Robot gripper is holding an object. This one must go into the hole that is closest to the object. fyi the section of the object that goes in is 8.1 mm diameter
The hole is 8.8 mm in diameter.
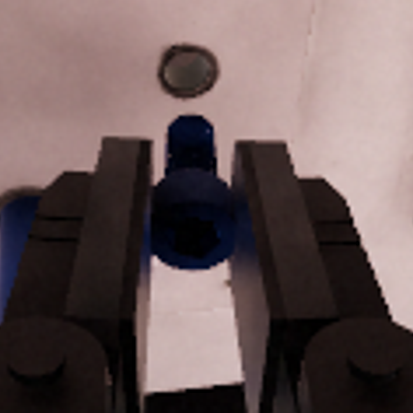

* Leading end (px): (190, 133)
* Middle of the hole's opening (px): (187, 72)
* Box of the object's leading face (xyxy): [166, 112, 214, 153]
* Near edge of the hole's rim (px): (181, 53)
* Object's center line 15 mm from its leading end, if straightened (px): (208, 188)
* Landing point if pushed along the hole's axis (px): (171, 73)

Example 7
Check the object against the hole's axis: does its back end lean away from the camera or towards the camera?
Towards

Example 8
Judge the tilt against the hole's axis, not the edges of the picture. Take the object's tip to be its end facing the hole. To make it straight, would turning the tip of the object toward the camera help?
Yes

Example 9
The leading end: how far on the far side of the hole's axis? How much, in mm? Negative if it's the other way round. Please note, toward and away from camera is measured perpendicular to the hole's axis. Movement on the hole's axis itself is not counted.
-0.7

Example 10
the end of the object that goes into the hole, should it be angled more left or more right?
left
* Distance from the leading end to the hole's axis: 3.0 mm
